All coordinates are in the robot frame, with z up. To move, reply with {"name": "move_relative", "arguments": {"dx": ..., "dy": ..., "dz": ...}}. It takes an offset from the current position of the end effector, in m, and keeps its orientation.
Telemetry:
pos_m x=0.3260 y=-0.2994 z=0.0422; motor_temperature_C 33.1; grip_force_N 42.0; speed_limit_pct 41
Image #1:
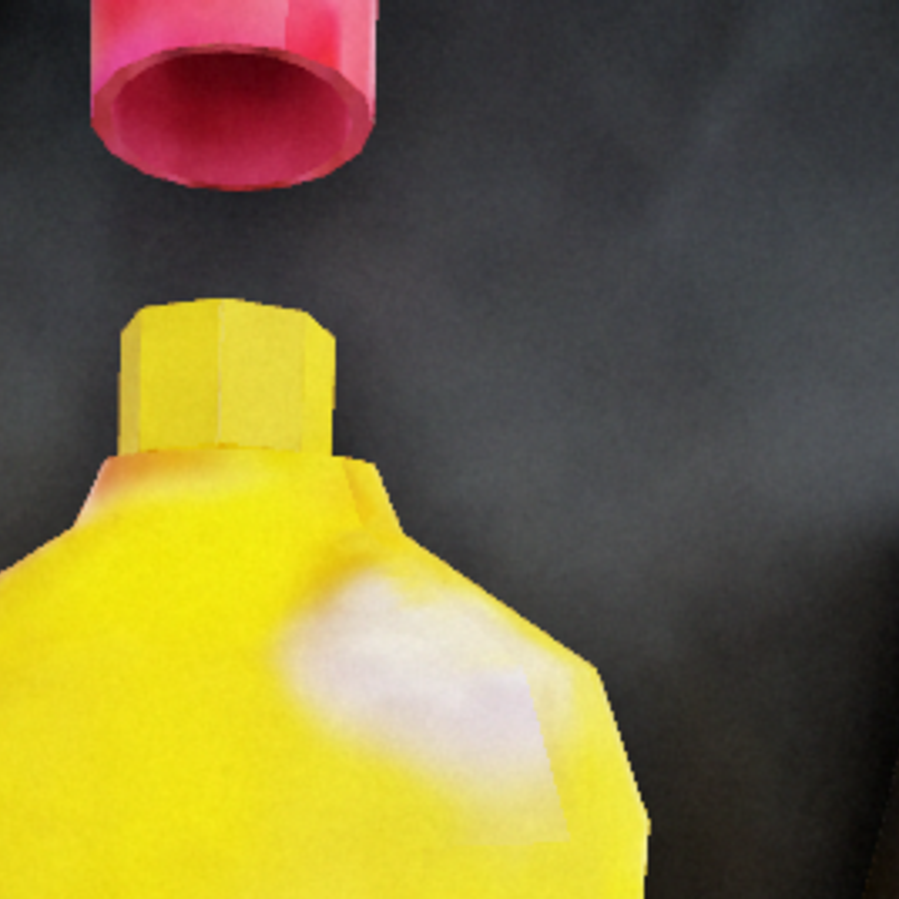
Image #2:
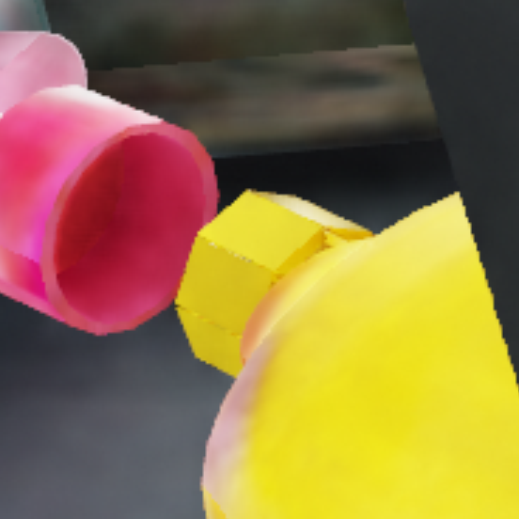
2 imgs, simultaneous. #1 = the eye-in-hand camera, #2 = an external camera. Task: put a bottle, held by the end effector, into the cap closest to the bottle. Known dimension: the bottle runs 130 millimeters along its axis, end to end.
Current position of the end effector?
x=0.3260 y=-0.2994 z=0.0422
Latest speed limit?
41%
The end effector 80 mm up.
{"name": "move_relative", "arguments": {"dx": 0.0000, "dy": 0.0000, "dz": 0.0800}}
